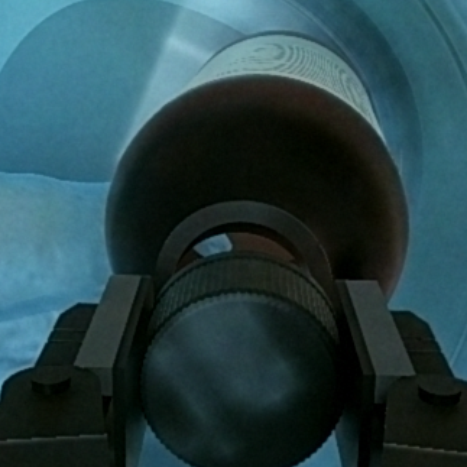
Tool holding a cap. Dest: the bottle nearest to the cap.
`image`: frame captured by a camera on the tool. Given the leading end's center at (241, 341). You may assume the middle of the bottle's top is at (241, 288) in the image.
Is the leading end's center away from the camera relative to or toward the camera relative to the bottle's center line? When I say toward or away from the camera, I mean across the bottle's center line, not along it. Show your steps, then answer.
Leading end at (241, 341), bottle at (241, 288)
Gap along the axis ≈ 20.7 mm
Pushed straight on, it lands at (251, 296)
Its miss has a component of 6.1 px away from the camera
Scale that way ≈ 5.23 px/mm
Offset = 6.1 / 5.23 = 1.2 mm
Answer: Away

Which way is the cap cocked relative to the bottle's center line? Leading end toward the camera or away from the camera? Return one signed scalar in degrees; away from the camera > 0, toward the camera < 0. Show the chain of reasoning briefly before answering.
Leading end at (241, 341)
10 mm back along its center line: (241, 368)
If it were straight, that would be at (236, 368)
The difference has a component of 1.1 px toward the camera
At about 6.13 px/mm, that's 1.1 / 6.13 = 0.2 mm
Its tail end leans asin(0.2 / 10) = 1° that way, so its leading end points away from the camera
Answer: 1

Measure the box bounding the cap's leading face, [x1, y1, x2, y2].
[145, 249, 339, 429]

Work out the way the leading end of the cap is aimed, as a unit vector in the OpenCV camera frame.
[0.06, -0.29, 0.96]
